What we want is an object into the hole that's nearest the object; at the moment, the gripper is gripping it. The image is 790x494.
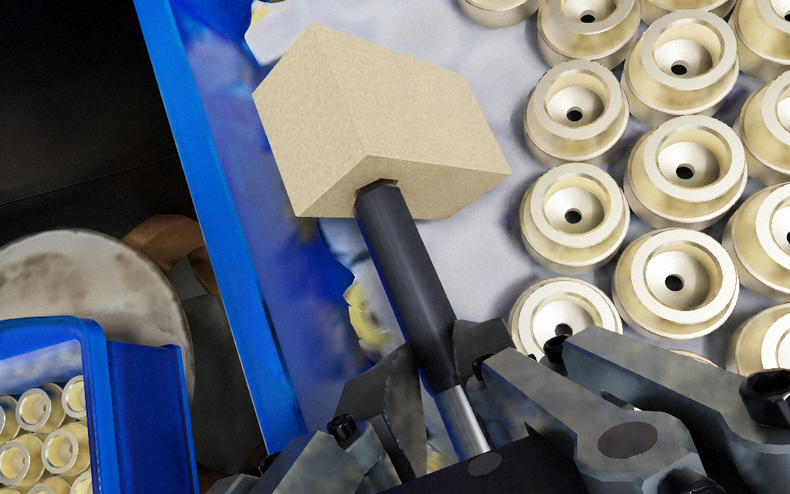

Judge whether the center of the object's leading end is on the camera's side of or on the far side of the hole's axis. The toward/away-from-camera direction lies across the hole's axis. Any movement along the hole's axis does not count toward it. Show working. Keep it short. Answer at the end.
Leading end at (373, 193), hole at (374, 191)
Gap along the axis ≈ 1.2 mm
Pushed straight in, it lands at (371, 190)
Its miss has a component of 2.3 px towards the camera
Scale that way ≈ 1.19 px/mm
Offset = 2.3 / 1.19 = 1.9 mm
Answer: camera's side
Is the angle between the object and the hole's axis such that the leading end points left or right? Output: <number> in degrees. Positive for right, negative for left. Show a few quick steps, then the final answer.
Leading end at (373, 193)
50 mm back along its center line: (433, 336)
If it were straight, that would be at (432, 337)
The difference has a component of 1.5 px right
At about 3.35 px/mm, that's 1.5 / 3.35 = 0.4 mm
Its tail end leans asin(0.4 / 50) = 0° that way
Answer: 0
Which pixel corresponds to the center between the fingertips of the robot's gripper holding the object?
(435, 339)
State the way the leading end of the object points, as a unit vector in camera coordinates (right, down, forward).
[-0.37, -0.88, 0.30]
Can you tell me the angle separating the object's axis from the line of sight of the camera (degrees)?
67
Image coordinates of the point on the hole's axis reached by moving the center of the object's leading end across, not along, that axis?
(375, 194)
